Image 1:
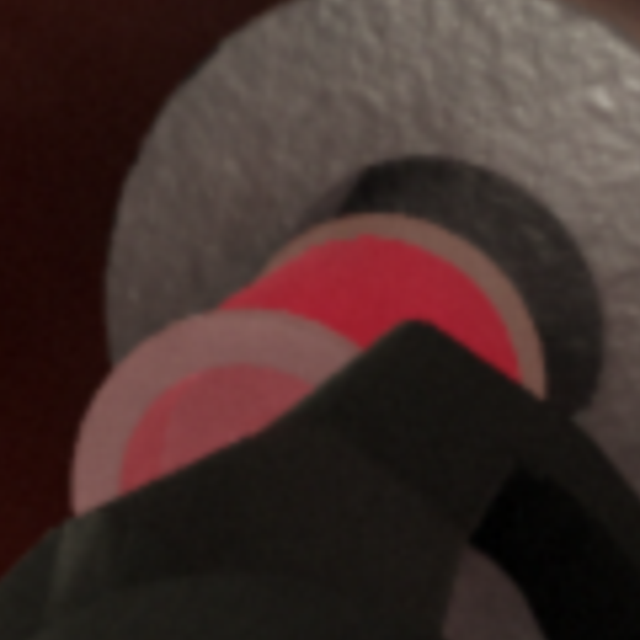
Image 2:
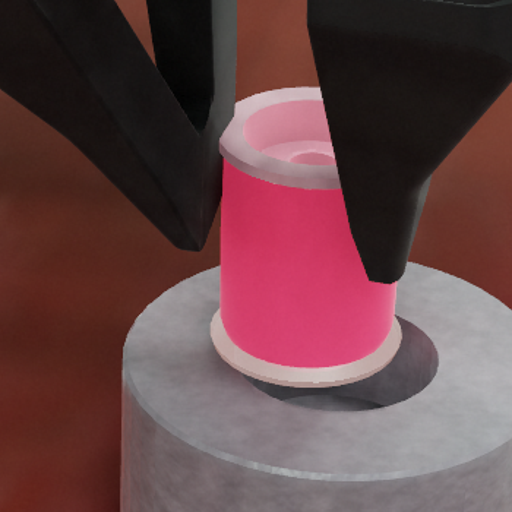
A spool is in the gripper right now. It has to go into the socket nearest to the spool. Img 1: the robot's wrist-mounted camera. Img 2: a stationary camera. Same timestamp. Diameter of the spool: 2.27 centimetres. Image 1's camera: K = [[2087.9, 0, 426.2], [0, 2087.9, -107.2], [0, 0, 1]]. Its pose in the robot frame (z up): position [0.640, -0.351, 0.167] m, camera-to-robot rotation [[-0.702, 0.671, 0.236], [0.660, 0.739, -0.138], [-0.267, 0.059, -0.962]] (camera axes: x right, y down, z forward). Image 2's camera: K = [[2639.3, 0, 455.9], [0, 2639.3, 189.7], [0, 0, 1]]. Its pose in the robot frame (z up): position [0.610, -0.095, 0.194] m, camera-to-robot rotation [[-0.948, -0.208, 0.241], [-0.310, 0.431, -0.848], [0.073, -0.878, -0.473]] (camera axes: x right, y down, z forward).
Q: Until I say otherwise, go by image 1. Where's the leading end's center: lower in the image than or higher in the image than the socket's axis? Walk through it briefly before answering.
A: Leading end at (389, 371), socket at (432, 327)
Gap along the axis ≈ 1.6 mm
Pushed straight in, it lands at (396, 364)
Its miss has a component of 39.8 px toward the bottom of the picture
Scale that way ≈ 13.95 px/mm
Offset = 39.8 / 13.95 = 2.9 mm
So: lower

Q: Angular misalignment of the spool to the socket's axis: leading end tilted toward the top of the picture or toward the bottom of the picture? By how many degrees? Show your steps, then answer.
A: Leading end at (389, 371)
10 mm back along its center line: (345, 414)
If it were straight, that would be at (346, 413)
The difference has a component of 0.8 px toward the bottom of the picture
At about 15.02 px/mm, that's 0.8 / 15.02 = 0.1 mm
Its rear end leans asin(0.1 / 10) = 1° that way, so its leading end points toward the top of the picture
So: 1 degree up
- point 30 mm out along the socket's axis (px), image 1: (292, 465)
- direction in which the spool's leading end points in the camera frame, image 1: [0.27, -0.06, 0.96]
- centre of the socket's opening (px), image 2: (336, 355)
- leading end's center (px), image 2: (305, 337)
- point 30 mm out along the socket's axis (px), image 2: (350, 131)
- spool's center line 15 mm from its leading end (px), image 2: (311, 227)
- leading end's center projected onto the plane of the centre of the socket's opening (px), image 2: (305, 348)
